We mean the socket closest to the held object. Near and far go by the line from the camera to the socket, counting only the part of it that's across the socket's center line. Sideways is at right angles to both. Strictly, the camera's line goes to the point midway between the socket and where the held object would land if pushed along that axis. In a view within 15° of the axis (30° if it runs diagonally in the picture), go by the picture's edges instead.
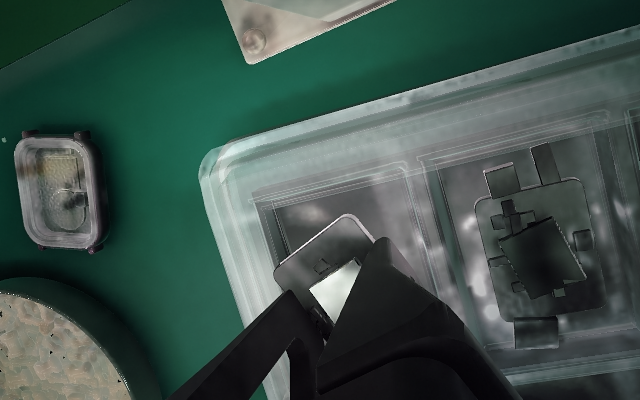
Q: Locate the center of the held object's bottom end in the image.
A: (353, 292)
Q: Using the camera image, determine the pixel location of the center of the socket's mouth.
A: (356, 288)
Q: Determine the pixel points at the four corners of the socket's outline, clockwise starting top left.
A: (254, 202), (404, 165), (459, 376), (314, 395)
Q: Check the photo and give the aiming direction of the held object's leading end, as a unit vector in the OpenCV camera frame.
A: [0.21, -0.24, 0.95]
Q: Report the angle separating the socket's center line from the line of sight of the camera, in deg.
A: 24
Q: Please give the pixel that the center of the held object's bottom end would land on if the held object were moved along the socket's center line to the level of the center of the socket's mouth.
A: (358, 281)
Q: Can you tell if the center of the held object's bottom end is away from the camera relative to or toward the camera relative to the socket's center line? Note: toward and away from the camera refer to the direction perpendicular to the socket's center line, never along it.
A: toward
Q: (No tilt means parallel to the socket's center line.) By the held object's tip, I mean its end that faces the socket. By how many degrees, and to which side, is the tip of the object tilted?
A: 2° to the left
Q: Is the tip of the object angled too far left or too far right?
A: Too far left
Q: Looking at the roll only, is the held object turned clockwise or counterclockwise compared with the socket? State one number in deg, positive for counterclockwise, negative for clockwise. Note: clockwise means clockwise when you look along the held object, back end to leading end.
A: +24
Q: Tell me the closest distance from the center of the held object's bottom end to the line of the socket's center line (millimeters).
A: 2.5
